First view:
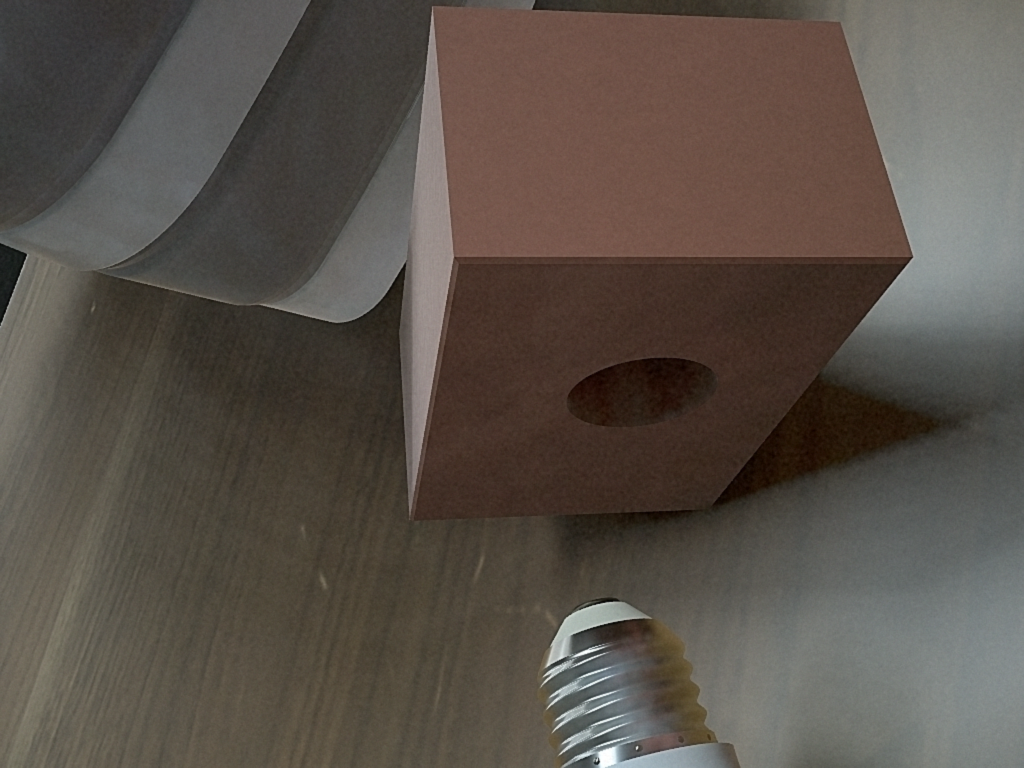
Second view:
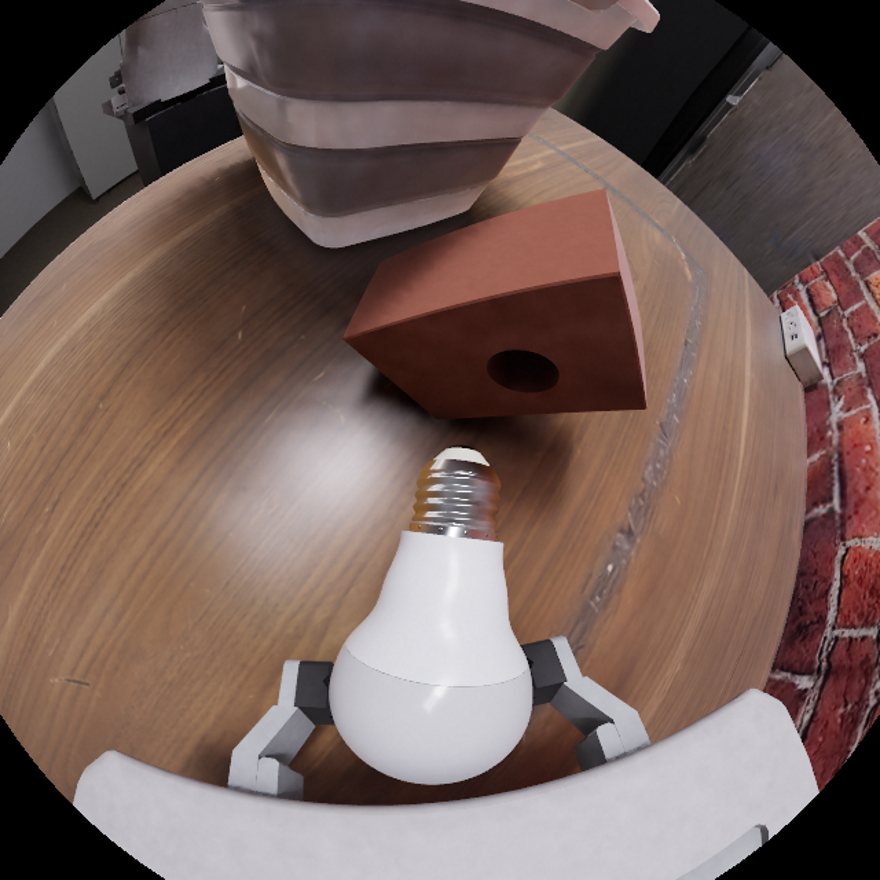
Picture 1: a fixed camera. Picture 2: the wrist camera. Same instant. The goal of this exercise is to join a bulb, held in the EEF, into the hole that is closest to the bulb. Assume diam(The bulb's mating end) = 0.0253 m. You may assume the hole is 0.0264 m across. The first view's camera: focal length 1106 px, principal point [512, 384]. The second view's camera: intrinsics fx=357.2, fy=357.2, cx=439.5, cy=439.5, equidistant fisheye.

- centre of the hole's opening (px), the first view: [642, 394]
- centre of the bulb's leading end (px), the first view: [593, 603]
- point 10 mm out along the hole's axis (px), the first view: [650, 446]
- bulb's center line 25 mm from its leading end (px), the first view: [635, 754]
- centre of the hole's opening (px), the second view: [522, 372]
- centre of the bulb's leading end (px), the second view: [463, 446]
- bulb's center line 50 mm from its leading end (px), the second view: [442, 612]
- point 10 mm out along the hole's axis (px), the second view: [518, 396]
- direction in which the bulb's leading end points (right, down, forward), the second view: [0.13, -0.95, 0.28]
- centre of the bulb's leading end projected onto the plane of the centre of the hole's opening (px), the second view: [483, 358]
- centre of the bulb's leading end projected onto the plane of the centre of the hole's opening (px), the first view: [569, 421]
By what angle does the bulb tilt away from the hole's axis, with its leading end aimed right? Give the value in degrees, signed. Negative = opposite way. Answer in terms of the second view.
-6
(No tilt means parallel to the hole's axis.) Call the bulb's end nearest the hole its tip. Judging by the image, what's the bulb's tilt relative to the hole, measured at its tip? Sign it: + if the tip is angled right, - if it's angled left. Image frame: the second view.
-6°
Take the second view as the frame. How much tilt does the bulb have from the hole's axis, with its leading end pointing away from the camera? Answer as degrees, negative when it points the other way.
-5
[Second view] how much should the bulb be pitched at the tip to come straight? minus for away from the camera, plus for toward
-5°
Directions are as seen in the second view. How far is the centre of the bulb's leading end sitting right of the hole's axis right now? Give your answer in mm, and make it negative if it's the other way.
-14.4
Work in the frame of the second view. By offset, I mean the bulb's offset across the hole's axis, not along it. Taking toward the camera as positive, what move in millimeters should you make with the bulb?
-4.3 mm
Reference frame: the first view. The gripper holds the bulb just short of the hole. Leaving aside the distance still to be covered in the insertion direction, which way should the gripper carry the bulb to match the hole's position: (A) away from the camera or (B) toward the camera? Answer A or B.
B
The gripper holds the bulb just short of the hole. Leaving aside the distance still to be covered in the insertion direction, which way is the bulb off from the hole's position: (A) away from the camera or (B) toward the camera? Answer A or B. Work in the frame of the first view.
A
